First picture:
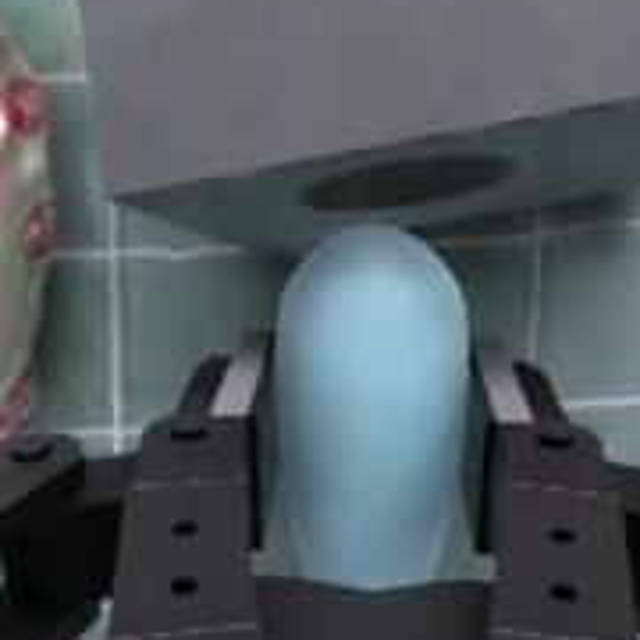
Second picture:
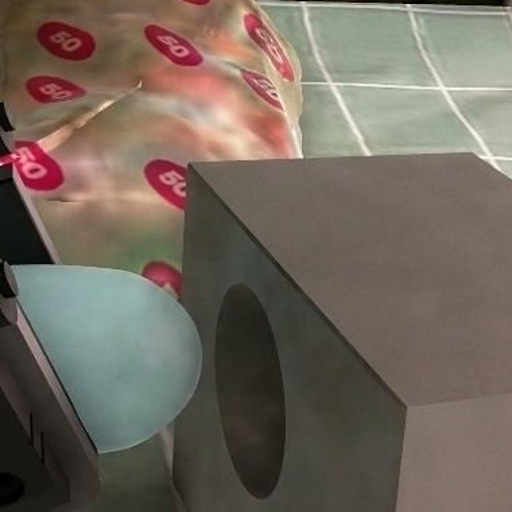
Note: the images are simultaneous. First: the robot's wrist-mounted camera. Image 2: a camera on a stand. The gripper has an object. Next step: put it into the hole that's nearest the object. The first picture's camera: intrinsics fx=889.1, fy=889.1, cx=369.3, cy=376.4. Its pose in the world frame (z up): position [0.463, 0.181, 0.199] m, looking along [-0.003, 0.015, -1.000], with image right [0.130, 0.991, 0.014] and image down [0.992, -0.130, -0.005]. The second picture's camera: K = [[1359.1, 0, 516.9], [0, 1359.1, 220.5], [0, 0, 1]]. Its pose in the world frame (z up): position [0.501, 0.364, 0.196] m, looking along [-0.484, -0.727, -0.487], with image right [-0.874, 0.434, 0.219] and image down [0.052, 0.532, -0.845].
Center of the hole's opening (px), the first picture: [408, 185]
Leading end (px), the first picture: [372, 226]
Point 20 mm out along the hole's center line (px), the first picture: [425, 304]
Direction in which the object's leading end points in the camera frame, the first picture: [0.01, -1.00, 0.00]
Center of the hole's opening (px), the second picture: [247, 390]
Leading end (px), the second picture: [201, 357]
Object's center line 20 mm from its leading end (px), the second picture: [76, 359]
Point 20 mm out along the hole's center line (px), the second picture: [127, 405]
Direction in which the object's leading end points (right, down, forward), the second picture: [0.93, 0.02, 0.38]
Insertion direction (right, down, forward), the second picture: [0.87, -0.06, 0.49]
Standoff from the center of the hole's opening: 6.3 mm
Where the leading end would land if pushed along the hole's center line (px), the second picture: [237, 353]
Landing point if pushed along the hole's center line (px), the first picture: [367, 188]
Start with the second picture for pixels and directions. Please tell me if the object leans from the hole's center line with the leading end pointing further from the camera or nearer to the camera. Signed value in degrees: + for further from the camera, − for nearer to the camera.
-7
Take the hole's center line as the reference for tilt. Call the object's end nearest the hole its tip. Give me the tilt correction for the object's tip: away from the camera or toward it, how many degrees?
Away from the camera, 7°
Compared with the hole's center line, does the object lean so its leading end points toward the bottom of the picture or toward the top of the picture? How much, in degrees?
Down, 5 deg
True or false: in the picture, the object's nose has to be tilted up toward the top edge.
True
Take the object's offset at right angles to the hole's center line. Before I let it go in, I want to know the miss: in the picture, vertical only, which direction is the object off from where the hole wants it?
Up
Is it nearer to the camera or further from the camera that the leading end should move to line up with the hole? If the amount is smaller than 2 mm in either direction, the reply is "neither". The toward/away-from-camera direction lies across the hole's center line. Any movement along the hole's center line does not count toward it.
Nearer
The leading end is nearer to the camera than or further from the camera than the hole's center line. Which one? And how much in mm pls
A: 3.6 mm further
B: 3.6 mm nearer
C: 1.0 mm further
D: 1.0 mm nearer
A
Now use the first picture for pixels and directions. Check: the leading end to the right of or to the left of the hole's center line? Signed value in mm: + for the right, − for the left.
-6.7
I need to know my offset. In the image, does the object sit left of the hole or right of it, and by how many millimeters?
Left of it, 6.7 mm
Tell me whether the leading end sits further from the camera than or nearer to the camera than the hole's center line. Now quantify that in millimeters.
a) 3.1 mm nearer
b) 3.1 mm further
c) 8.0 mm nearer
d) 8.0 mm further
a
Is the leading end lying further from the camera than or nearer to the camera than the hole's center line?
Nearer
